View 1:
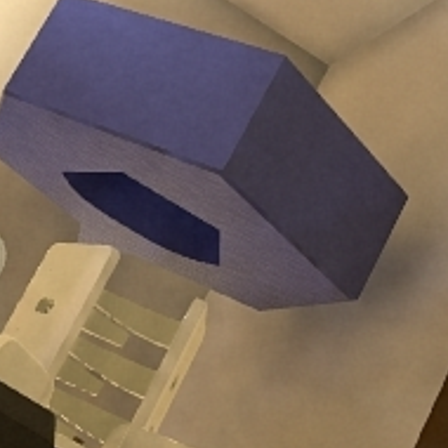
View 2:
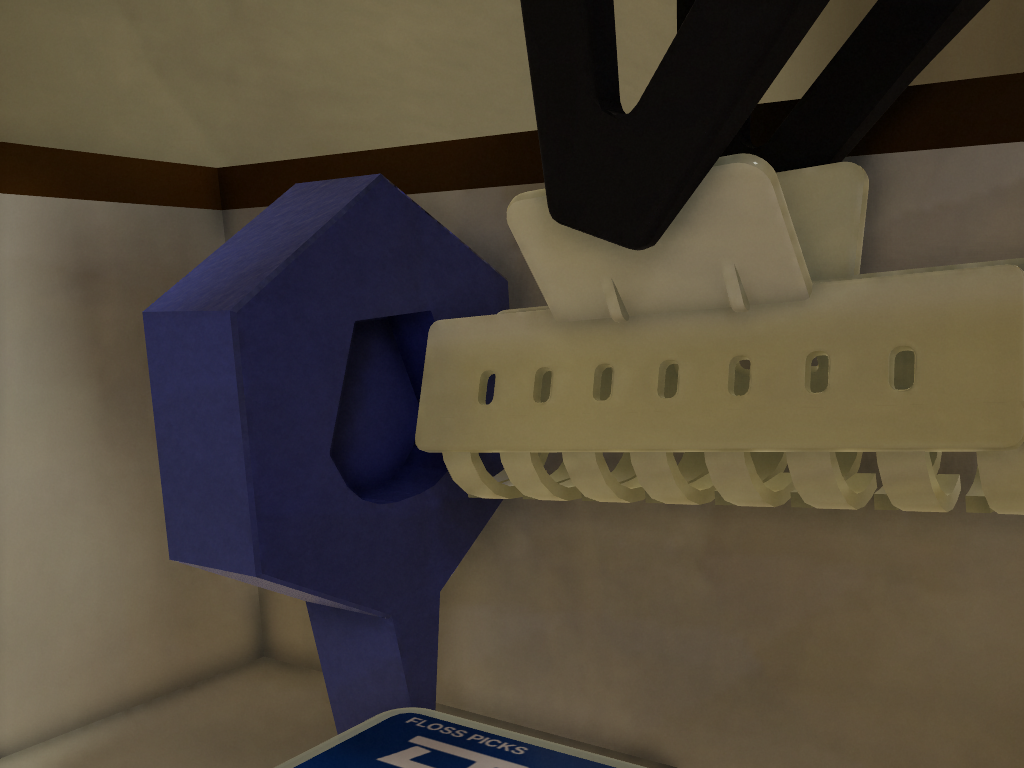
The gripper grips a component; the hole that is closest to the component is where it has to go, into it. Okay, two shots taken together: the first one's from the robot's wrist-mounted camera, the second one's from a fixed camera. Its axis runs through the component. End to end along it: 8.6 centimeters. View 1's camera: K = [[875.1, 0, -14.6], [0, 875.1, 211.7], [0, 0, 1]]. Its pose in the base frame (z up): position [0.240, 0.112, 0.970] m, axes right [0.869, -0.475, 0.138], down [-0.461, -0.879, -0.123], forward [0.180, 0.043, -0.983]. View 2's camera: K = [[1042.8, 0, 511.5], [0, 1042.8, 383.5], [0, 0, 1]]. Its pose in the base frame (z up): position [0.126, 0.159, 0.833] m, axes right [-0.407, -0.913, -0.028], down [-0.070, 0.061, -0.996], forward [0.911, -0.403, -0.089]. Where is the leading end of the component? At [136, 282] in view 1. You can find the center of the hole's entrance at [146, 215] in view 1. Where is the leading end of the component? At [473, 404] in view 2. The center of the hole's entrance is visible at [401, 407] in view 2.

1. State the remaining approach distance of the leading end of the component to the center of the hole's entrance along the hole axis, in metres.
0.0121 m

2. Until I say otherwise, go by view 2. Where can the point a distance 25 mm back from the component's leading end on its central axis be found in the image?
[602, 399]

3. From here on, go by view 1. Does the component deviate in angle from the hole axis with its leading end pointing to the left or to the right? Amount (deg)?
Left, 1°

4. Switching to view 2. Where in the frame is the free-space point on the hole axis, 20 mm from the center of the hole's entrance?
[496, 412]

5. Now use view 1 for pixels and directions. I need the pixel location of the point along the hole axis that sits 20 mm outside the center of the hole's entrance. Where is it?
[95, 307]

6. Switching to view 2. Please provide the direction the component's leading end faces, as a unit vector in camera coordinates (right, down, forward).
[-0.81, 0.04, 0.58]

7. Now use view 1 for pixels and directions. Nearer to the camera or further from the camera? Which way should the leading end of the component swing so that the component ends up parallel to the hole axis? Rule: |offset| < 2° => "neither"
Nearer

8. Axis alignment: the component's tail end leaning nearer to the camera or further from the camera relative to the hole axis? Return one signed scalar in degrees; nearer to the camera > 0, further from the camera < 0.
4

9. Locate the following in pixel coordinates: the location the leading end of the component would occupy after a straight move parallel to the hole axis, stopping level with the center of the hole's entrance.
[167, 227]

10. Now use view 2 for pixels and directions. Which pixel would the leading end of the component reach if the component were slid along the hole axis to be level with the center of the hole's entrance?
[418, 401]

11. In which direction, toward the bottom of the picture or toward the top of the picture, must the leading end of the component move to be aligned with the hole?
Down
